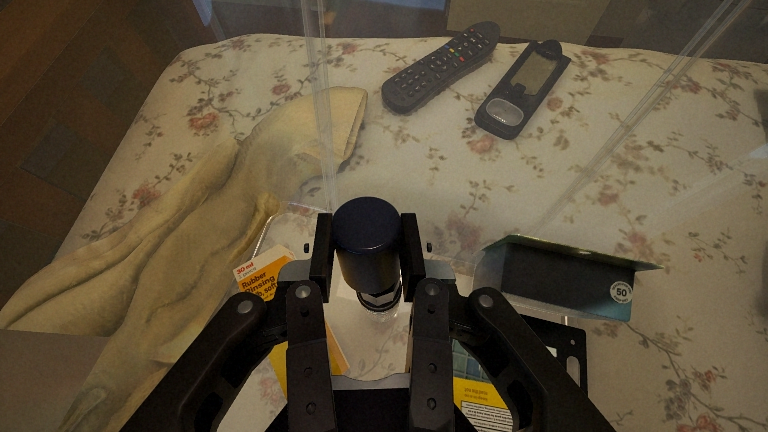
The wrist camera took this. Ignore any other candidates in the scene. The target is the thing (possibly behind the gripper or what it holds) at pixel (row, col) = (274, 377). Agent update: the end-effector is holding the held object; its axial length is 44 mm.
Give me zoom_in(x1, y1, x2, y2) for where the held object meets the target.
zoom_in(320, 190, 450, 320)
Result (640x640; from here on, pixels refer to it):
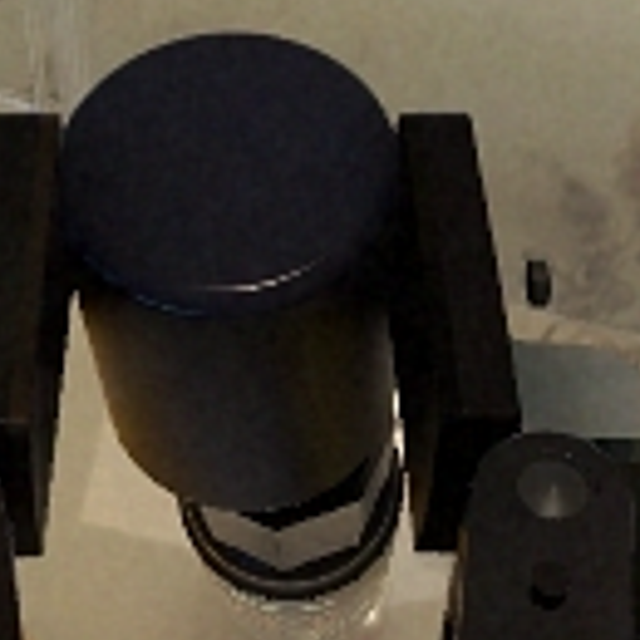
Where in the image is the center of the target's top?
(282,414)
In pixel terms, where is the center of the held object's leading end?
(251,375)
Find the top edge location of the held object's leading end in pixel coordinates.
(255,252)
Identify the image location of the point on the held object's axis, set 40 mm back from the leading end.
(227,178)
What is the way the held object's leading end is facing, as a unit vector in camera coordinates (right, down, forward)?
[0.03, 0.61, 0.79]
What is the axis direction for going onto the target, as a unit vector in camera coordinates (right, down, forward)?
[0.01, 0.41, 0.91]
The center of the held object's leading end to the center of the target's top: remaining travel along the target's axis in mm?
Unclear when looking along the axis: probably 0 to 18 mm. A look from the side would help.
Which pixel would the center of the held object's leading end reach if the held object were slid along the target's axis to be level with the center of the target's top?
(256,400)
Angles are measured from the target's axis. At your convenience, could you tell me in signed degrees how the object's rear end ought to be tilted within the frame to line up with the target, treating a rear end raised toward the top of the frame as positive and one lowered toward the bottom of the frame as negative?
-13°
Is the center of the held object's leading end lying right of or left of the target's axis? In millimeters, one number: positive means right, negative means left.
-3.3
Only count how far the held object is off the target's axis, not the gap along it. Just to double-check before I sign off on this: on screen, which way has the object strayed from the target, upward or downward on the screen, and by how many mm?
Upward, 1.9 mm
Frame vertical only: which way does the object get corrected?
Toward the bottom
